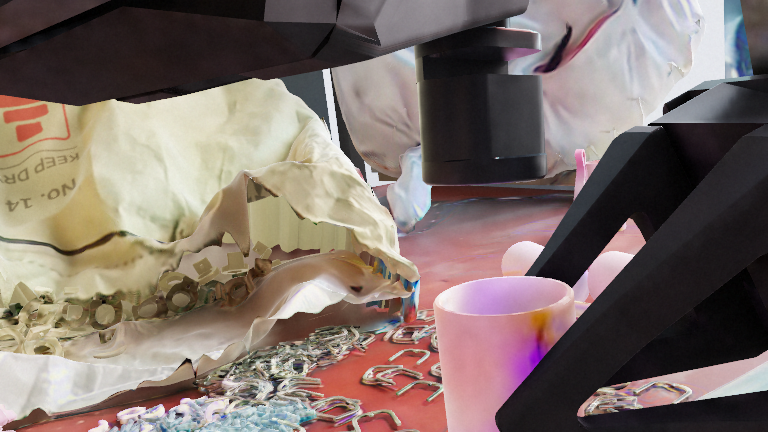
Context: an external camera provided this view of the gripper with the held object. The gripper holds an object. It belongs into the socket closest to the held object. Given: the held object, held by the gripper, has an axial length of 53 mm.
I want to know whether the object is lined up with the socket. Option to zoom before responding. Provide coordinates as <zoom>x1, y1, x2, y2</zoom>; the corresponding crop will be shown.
<zoom>240, 0, 640, 400</zoom>
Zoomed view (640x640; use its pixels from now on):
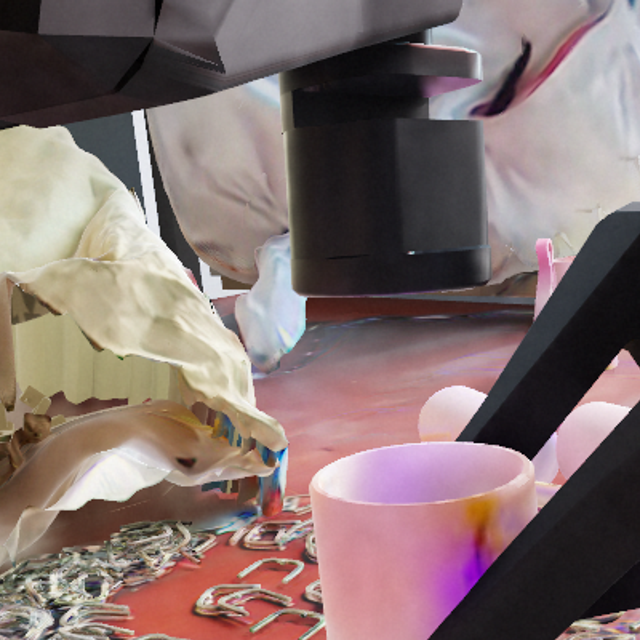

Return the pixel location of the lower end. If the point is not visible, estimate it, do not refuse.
(390, 289)

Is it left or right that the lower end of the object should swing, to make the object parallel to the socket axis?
Right

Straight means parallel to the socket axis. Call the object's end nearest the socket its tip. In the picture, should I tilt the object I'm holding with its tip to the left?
No

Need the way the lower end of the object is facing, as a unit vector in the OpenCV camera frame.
[0.07, 0.99, 0.10]

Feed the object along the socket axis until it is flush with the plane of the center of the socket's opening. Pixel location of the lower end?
(409, 468)

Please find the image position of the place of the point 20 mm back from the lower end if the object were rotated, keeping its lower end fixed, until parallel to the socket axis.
(375, 143)

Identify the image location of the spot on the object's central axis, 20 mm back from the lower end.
(383, 143)

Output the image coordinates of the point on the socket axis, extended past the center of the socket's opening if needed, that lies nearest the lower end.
(400, 290)

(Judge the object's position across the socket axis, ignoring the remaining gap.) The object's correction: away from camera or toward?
Toward the camera.

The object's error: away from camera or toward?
Away from the camera.

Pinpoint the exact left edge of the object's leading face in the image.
(292, 295)

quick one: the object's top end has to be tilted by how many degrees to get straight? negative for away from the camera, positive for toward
+3.5°

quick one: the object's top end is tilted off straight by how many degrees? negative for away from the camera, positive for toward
-3.5°

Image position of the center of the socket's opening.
(419, 471)

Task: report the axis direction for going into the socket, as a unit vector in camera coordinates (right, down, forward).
[0.13, 0.98, 0.15]
